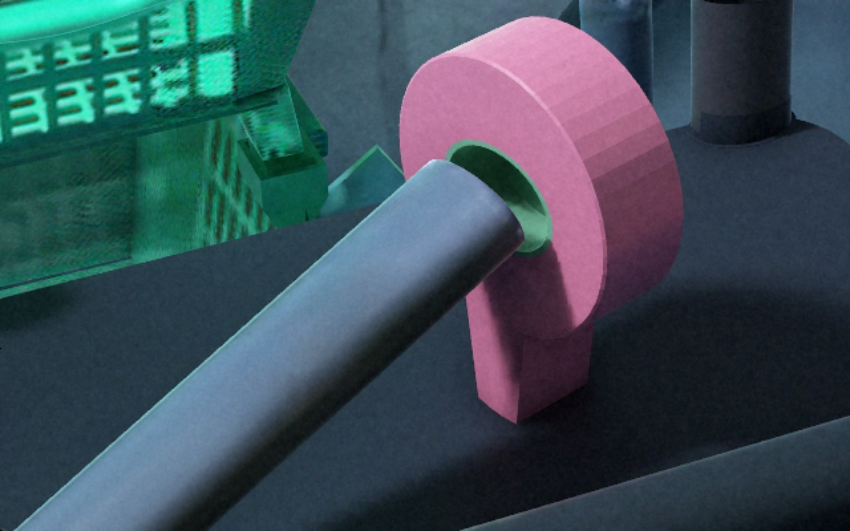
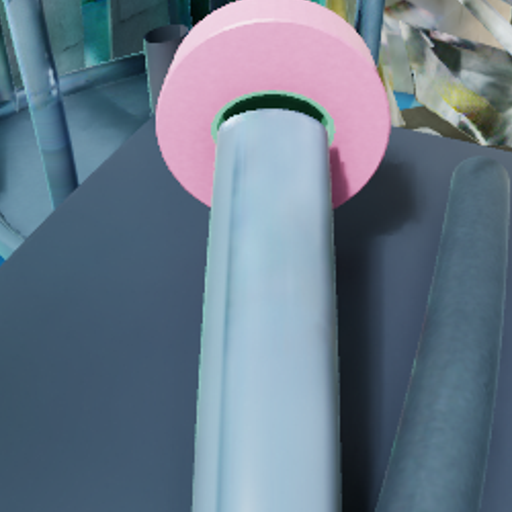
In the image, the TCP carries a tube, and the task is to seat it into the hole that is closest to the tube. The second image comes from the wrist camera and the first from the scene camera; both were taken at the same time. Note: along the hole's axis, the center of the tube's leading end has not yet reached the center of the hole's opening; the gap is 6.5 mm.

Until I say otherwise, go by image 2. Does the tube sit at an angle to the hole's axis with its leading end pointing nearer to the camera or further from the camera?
Nearer
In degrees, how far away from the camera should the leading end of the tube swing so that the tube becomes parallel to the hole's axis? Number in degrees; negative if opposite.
19
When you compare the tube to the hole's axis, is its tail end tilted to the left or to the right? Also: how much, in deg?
0°
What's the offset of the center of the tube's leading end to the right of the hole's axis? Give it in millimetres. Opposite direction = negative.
-0.1
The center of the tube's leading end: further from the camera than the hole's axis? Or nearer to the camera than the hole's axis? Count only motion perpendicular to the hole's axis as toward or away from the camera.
Nearer
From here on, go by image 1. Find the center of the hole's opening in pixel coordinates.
[497, 198]
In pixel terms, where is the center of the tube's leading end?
[476, 202]
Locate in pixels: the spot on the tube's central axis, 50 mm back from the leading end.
[324, 338]
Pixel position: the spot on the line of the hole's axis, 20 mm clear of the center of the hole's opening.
[433, 231]
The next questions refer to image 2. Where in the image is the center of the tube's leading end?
[272, 136]
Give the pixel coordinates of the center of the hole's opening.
[273, 131]
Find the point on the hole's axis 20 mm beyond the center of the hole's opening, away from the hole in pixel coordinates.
[272, 165]
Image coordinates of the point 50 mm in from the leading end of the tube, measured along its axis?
[270, 284]
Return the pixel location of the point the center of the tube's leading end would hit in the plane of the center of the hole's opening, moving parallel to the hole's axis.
[272, 126]
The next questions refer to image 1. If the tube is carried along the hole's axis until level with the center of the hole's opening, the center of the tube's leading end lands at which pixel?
[496, 191]
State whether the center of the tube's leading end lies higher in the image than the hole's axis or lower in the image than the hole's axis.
Higher
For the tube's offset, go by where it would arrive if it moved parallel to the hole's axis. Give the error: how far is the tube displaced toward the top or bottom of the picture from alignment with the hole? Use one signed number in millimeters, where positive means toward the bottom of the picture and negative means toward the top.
-1.5 mm
